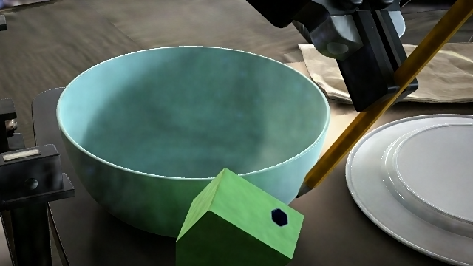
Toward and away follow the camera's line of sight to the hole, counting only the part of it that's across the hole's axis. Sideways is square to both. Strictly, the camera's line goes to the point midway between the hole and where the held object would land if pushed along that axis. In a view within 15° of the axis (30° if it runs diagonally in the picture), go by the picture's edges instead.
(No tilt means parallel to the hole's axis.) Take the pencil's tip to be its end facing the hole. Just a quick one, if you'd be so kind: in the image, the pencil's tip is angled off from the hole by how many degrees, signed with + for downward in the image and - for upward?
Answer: +5°
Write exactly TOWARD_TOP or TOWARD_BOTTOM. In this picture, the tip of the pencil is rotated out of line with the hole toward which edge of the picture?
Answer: TOWARD_BOTTOM
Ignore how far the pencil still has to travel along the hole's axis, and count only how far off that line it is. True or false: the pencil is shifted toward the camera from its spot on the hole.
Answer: True
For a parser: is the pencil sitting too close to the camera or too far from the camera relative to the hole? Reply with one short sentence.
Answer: It is too close to the camera.
